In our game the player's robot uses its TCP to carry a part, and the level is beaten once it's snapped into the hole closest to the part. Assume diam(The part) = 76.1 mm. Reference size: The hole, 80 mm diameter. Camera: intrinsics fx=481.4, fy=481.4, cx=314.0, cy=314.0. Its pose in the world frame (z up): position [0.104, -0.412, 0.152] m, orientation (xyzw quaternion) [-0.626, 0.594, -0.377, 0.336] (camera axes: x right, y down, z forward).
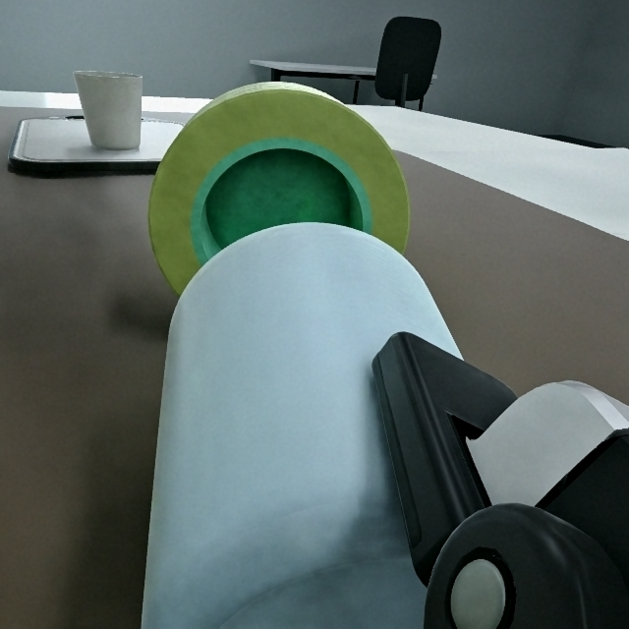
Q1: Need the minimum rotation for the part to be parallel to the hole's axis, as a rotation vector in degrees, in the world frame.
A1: [1, -4, 1]
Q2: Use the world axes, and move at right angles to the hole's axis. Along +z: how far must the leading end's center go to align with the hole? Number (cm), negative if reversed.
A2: -0.58
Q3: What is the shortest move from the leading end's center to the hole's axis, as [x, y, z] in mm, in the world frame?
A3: [0.1, -1.0, -5.8]
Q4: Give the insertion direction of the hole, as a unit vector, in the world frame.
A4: [0.99, 0.13, 0.00]
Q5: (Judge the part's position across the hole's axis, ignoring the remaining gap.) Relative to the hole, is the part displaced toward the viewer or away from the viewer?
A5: Toward the viewer
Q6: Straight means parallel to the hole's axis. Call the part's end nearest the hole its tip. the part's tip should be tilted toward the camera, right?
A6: yes
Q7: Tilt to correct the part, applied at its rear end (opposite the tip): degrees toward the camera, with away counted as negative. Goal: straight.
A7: -5°
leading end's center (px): [306, 354]
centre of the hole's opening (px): [283, 232]
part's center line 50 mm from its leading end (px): [331, 486]
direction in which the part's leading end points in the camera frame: [-0.11, -0.43, 0.90]
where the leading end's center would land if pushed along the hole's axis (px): [281, 221]
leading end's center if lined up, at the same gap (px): [309, 371]
